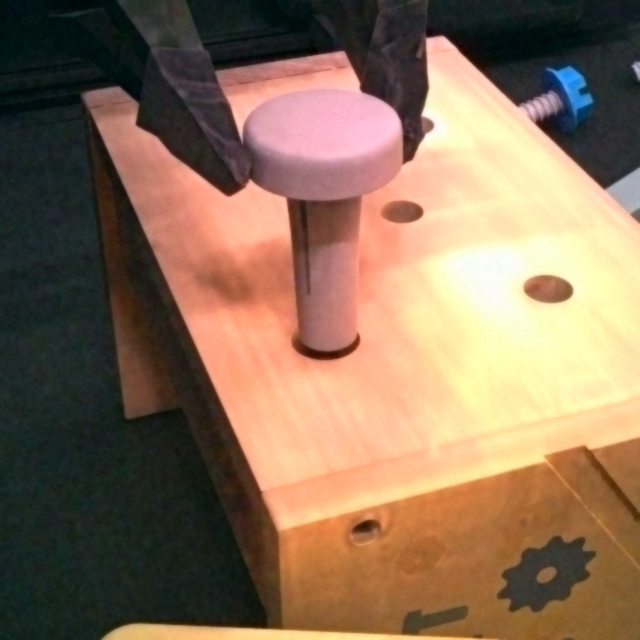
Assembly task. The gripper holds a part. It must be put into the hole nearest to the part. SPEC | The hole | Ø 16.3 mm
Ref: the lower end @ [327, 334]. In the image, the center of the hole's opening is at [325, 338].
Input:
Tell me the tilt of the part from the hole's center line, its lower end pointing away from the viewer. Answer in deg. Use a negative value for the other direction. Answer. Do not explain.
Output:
-0.5
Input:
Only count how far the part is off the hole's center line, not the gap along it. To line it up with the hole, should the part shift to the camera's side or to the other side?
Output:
the other side
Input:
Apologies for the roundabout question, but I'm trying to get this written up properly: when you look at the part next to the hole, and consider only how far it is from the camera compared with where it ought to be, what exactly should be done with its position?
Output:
Move it farther from the camera
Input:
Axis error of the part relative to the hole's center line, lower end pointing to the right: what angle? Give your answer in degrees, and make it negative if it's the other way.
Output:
0.9
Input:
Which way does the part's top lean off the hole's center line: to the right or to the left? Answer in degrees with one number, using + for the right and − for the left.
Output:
-0.9
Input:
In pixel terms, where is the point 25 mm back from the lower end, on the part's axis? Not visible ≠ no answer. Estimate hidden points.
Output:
[325, 244]
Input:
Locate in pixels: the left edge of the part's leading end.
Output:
[298, 335]
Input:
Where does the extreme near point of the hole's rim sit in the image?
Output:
[325, 360]
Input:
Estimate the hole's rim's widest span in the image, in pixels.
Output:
69 px
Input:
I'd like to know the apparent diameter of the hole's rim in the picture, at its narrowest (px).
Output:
41 px
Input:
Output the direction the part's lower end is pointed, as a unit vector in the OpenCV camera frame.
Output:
[0.03, 0.81, 0.58]
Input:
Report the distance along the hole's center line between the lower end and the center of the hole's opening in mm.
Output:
2 mm
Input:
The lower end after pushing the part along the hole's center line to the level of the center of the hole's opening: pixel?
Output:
[328, 342]
